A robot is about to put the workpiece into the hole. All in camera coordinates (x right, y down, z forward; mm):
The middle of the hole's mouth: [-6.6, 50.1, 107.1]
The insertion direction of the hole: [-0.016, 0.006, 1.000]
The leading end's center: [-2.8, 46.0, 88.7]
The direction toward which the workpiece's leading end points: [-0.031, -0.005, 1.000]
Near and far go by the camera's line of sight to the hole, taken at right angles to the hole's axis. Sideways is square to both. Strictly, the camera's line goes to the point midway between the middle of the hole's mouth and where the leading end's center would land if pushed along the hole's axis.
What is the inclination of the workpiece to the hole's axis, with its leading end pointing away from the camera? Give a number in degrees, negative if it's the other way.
-1
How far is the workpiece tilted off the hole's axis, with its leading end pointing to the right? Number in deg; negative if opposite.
-1
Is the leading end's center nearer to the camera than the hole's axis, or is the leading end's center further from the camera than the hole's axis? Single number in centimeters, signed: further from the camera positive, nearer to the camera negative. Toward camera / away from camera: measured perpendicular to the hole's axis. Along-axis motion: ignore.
-0.4
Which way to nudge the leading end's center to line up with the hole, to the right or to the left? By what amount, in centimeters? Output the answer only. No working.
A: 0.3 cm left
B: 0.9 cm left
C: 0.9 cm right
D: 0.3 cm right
A
